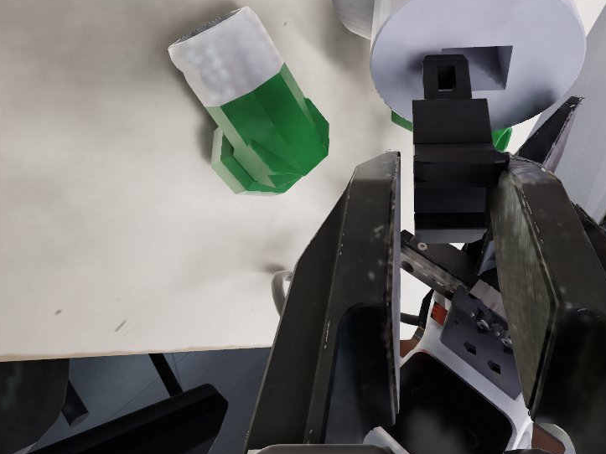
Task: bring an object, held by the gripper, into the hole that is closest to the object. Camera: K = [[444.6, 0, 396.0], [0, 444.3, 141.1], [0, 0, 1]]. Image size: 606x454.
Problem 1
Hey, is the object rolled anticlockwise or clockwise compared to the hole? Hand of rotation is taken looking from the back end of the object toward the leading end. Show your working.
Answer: Across its leading end, its midline runs from [423, 64] to [463, 63]
Matched to the hole, that would run from [423, 65] to [463, 63]
So it's rolled about 2° clockwise
=> clockwise
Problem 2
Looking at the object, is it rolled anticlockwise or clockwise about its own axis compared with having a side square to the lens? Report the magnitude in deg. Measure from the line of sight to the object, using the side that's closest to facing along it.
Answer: clockwise, 6°
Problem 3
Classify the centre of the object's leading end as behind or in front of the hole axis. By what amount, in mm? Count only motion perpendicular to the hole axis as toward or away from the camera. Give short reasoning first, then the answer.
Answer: Leading end at [443, 64], hole at [474, 70]
Gap along the axis ≈ 1.7 mm
Pushed straight in, it lands at [443, 59]
Its miss has a component of 13.7 px toward the viewer
Scale that way ≈ 2.6 px/mm
Offset = 13.7 / 2.6 = 5.3 mm
=> in front, 5.3 mm
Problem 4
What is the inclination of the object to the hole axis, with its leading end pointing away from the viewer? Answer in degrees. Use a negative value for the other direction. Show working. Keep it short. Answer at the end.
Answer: If it were straight, the object would be seen about 43° from end-on
It's seen about 48° from end-on
Its back end leans 48 - 43 = 5° away from the viewer, so its leading end points toward the viewer
=> -5
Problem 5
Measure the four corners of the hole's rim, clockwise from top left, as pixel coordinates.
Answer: [441, 48], [513, 45], [505, 90], [440, 92]
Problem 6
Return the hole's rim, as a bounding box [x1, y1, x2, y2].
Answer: [440, 45, 513, 92]
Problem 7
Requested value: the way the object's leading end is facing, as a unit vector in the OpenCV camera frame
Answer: [0.00, -0.85, 0.53]
